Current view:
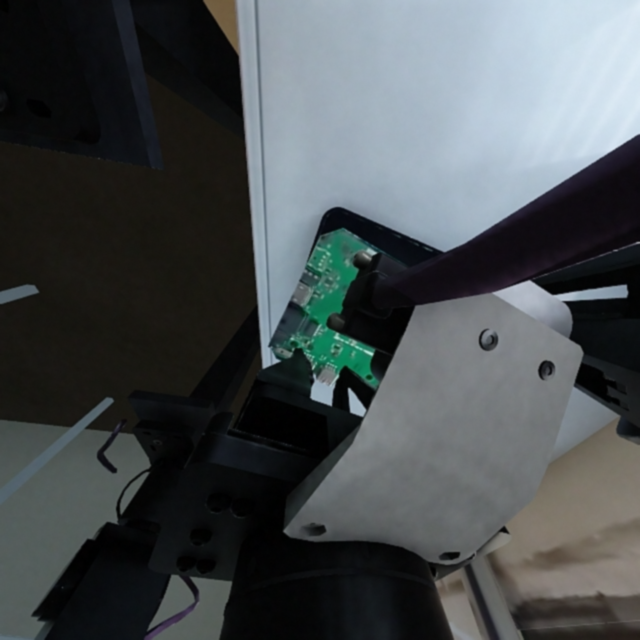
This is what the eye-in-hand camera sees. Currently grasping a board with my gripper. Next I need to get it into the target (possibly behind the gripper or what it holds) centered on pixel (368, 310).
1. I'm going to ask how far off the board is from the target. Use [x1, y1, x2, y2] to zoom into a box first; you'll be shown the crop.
[200, 140, 570, 510]
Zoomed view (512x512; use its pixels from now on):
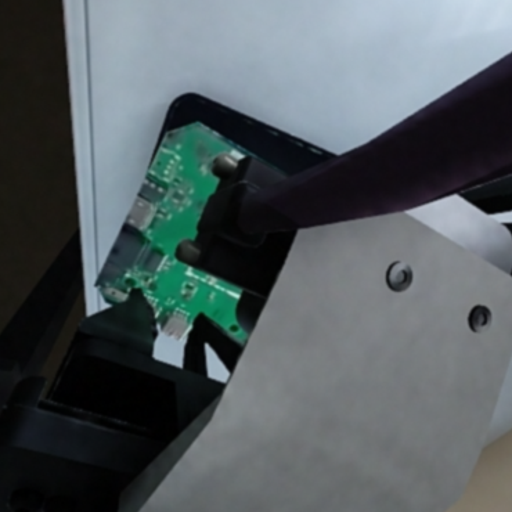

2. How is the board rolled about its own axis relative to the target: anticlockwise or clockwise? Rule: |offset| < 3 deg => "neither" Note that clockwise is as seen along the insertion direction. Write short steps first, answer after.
Across its leading end, its midline runs from (171, 327) to (274, 167)
Matched to the target, that would run from (180, 330) to (263, 161)
So it's rolled about 7° clockwise
Answer: clockwise

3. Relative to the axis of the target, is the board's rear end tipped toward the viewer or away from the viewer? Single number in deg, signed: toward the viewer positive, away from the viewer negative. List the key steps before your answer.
Leading end at (216, 257)
10 mm back along its center line: (220, 265)
If it were straight, that would be at (218, 267)
The difference has a component of 1.6 px toward the viewer
At about 1.65 px/mm, that's 1.6 / 1.65 = 1.0 mm
Its rear end leans asin(1.0 / 10) = 6° that way, so its leading end points away from the viewer
Answer: 6

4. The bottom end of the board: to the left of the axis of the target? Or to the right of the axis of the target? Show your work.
Leading end at (216, 257), target at (233, 235)
Gap along the axis ≈ 10.6 mm
Pushed straight in, it lands at (214, 246)
Its miss has a component of 20.6 px to the left
Scale that way ≈ 1.84 px/mm
Offset = 20.6 / 1.84 = 11.2 mm
Answer: left

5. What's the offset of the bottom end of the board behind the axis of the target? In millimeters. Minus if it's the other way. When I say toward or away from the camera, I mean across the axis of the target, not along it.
4.4

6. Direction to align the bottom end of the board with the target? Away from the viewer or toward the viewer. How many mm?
toward, 4.4 mm

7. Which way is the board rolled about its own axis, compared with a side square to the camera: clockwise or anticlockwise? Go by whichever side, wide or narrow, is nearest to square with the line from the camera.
anticlockwise
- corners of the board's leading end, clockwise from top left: (177, 109), (356, 215), (243, 356), (89, 294)
